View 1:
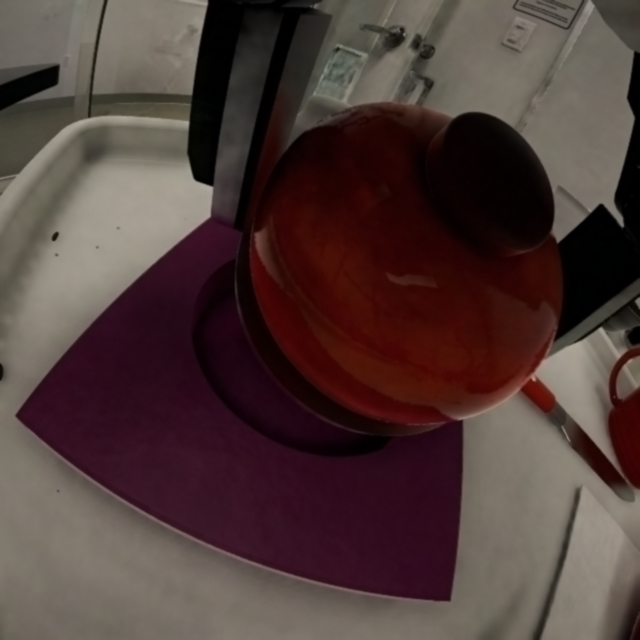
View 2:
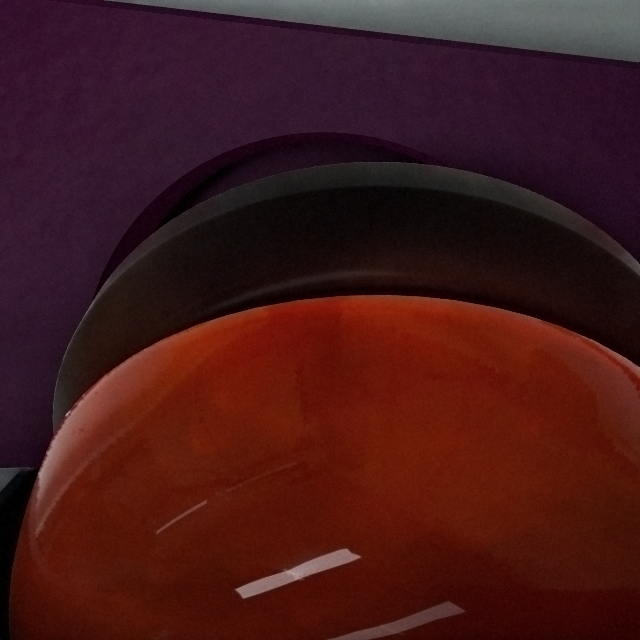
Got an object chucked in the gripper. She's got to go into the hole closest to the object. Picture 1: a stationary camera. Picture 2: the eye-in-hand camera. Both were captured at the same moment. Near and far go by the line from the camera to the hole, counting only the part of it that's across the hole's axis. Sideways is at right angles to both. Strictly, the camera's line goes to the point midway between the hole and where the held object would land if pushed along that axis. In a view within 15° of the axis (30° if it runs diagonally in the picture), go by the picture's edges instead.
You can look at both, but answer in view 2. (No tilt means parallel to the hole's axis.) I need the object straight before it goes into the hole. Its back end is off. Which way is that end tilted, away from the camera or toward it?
Away from the camera.
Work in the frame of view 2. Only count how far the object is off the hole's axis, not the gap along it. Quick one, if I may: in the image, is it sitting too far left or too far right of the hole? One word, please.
right
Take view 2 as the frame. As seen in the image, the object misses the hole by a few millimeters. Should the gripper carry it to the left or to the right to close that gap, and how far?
To the left, 7 mm
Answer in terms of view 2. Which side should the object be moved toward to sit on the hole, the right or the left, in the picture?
left
